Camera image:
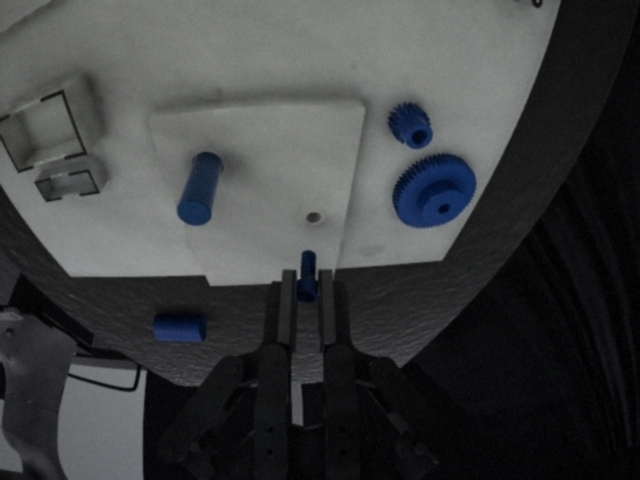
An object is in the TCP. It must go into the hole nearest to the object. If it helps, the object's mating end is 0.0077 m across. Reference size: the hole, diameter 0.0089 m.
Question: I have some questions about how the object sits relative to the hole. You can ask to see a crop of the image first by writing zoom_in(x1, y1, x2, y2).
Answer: zoom_in(210, 170, 360, 320)
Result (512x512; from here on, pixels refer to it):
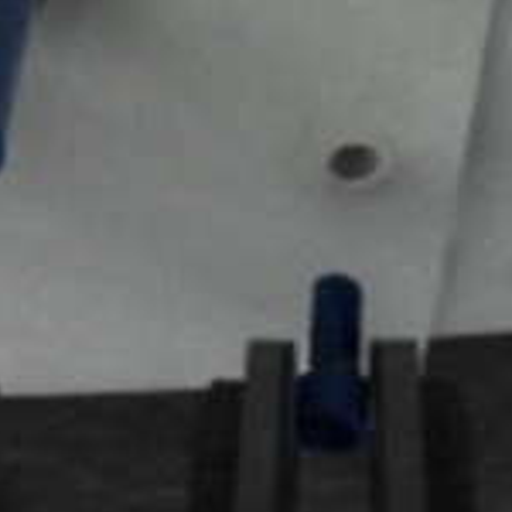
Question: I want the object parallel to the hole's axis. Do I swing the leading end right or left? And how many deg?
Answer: left, 7.1°
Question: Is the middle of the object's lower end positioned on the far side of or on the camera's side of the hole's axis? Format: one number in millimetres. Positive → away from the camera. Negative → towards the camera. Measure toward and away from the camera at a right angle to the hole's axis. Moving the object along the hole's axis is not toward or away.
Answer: -3.3
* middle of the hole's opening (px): (354, 163)
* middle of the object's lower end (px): (337, 288)
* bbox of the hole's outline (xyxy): [329, 145, 378, 180]
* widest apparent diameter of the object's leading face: 50 px
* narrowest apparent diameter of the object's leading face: 31 px
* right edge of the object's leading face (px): (362, 287)
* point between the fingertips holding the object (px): (332, 409)
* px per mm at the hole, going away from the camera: 3.8
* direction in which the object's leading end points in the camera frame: [0.01, -0.75, 0.66]
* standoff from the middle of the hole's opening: 29.8 mm
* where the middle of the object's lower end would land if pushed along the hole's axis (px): (321, 155)
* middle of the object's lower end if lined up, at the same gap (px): (373, 295)
